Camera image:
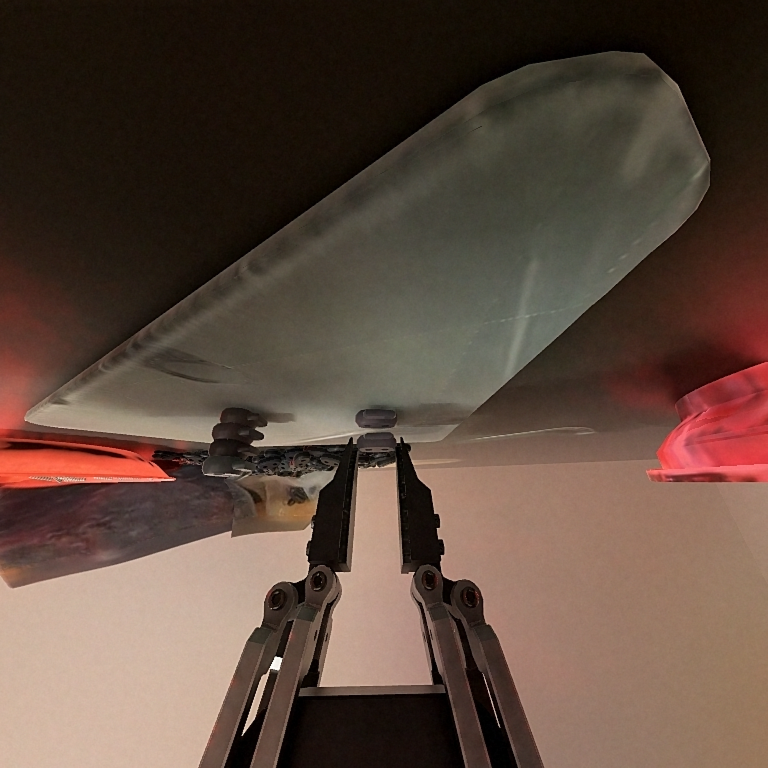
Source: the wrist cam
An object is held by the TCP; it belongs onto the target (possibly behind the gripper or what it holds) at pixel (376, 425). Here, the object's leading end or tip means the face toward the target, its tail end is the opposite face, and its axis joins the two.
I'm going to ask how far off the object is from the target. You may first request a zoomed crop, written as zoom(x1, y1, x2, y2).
zoom(320, 370, 420, 470)
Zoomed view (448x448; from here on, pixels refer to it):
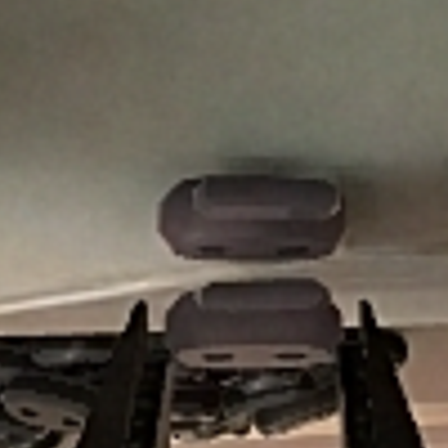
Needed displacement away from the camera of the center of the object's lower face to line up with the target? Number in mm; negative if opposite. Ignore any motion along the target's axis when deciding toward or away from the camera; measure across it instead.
-14.3
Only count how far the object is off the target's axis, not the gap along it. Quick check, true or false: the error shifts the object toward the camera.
False
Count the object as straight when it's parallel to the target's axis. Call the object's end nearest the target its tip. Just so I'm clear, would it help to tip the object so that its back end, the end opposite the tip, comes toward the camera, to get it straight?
No
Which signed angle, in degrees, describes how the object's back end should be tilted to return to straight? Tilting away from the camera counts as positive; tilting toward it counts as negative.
+5°
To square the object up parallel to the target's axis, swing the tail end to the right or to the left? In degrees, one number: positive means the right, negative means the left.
1
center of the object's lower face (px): (253, 299)
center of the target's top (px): (254, 250)
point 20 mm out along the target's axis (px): (257, 431)
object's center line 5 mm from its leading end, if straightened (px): (254, 340)
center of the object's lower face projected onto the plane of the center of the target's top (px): (252, 277)
